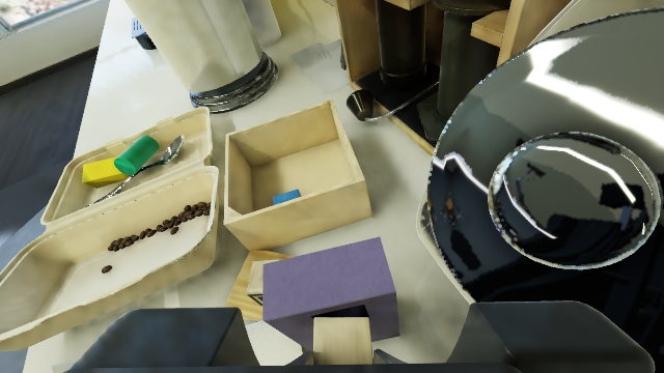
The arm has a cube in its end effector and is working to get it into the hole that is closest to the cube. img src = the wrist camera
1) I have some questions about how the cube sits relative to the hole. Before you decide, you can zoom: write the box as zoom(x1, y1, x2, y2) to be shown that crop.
zoom(260, 243, 390, 373)
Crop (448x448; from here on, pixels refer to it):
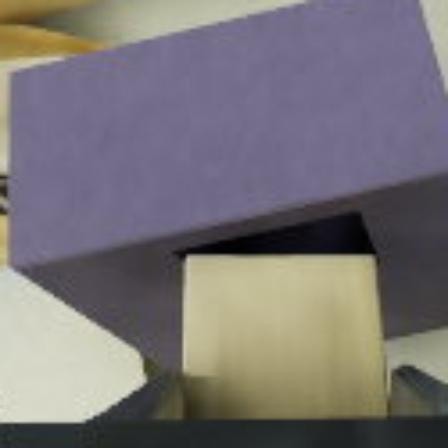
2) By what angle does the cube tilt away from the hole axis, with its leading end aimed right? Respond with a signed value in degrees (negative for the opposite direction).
8
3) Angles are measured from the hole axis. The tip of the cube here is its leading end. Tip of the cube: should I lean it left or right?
Left.
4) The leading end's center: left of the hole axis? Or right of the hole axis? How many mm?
2 mm left
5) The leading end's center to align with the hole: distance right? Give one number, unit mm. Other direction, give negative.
2
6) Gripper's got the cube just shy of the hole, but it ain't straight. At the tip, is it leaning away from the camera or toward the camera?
Away
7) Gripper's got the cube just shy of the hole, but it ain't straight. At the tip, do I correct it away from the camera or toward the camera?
Toward
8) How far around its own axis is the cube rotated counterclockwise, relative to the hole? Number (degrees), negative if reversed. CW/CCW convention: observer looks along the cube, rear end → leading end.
-12
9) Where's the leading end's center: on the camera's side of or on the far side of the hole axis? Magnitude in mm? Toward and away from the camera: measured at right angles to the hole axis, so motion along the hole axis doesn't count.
2 mm to the camera's side
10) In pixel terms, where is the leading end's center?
(278, 288)
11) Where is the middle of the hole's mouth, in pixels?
(283, 257)
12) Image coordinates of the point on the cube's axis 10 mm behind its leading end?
(280, 356)
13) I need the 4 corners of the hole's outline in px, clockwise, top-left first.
(172, 251), (359, 209), (380, 262), (218, 298)
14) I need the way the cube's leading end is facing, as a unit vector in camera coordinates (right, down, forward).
[0.00, -0.72, 0.69]
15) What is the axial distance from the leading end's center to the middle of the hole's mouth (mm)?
5
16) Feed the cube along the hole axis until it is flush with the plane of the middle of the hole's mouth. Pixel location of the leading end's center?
(273, 256)
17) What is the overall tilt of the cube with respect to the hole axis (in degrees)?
9
